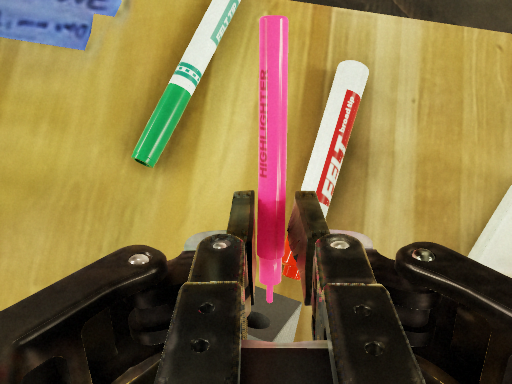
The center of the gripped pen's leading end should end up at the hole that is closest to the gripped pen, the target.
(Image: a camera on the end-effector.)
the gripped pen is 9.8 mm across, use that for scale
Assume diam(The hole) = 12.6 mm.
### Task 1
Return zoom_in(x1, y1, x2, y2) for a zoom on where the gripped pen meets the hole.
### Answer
zoom_in(160, 200, 320, 360)
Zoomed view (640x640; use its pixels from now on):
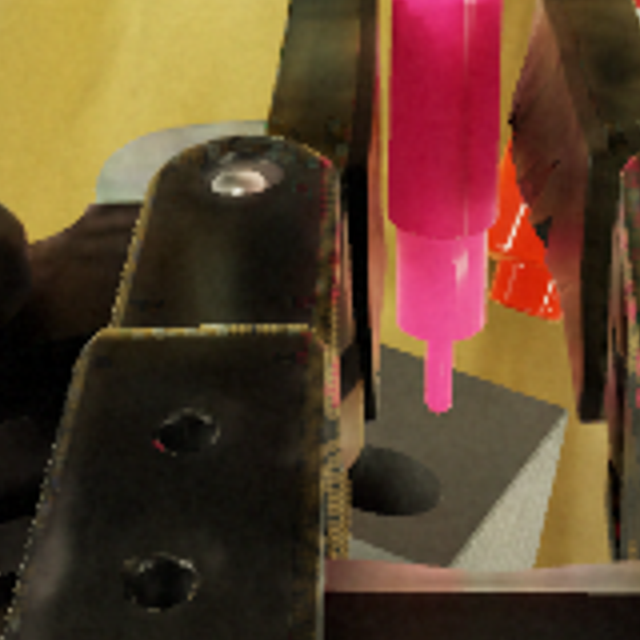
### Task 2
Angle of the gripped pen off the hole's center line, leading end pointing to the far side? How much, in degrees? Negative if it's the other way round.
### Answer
8
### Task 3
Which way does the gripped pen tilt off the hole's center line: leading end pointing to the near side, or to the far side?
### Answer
Far side
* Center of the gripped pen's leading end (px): [438, 410]
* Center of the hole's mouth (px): [376, 479]
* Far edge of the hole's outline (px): [383, 447]
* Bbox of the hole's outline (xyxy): [310, 444, 443, 516]
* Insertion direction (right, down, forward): [-0.19, 0.96, 0.18]
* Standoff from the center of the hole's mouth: 7 mm
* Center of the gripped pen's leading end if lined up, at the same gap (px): [391, 407]
